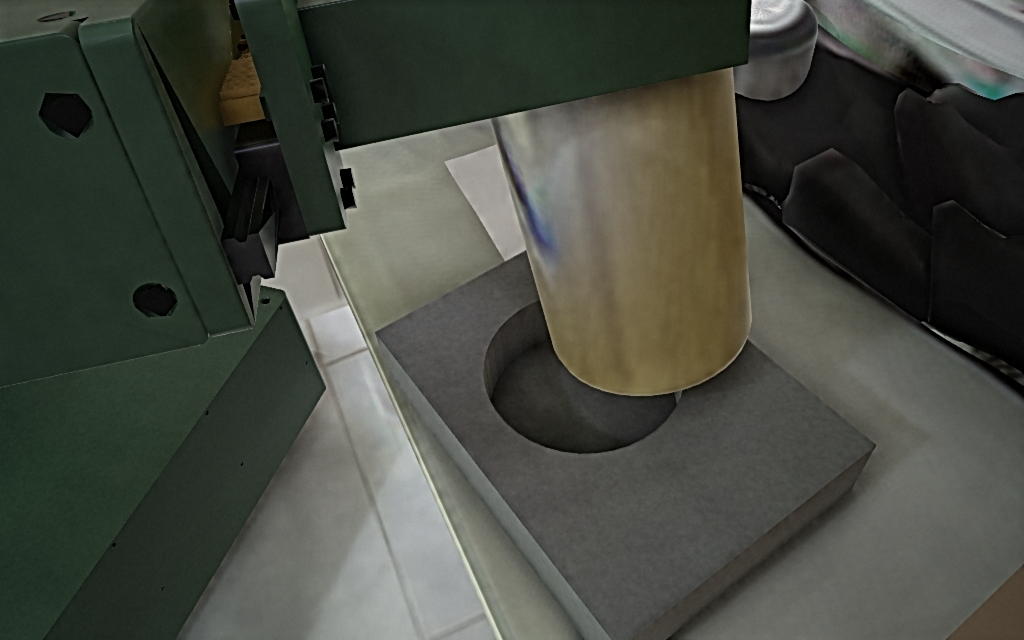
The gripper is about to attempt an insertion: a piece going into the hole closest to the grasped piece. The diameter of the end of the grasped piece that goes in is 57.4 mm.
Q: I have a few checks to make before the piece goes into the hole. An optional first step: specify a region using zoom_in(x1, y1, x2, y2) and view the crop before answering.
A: zoom_in(400, 20, 970, 590)
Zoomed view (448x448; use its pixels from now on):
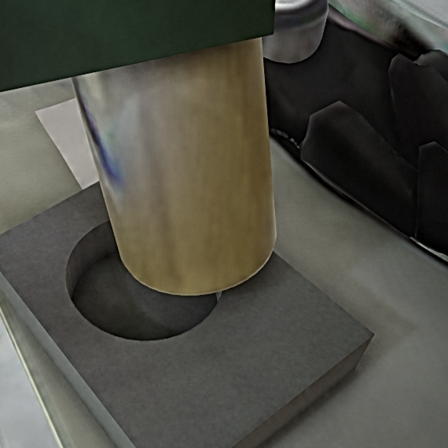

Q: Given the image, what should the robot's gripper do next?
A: Swing the piece's top 11 degrees right and 10 degrees to the near side, pivoting on its leading end. Shift the piece 19.2 mm left and 8.0 mm to the near side. Then push it straight in.
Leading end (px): (196, 244)
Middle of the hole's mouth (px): (143, 272)
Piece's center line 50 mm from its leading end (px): (177, 126)
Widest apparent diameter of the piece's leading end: 151 px
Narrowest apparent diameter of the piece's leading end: 96 px
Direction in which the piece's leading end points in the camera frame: [0.23, 0.77, 0.60]
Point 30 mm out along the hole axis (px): (143, 218)
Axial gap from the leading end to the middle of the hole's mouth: 8.2 mm
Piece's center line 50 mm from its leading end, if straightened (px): (207, 140)
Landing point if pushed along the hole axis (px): (195, 258)
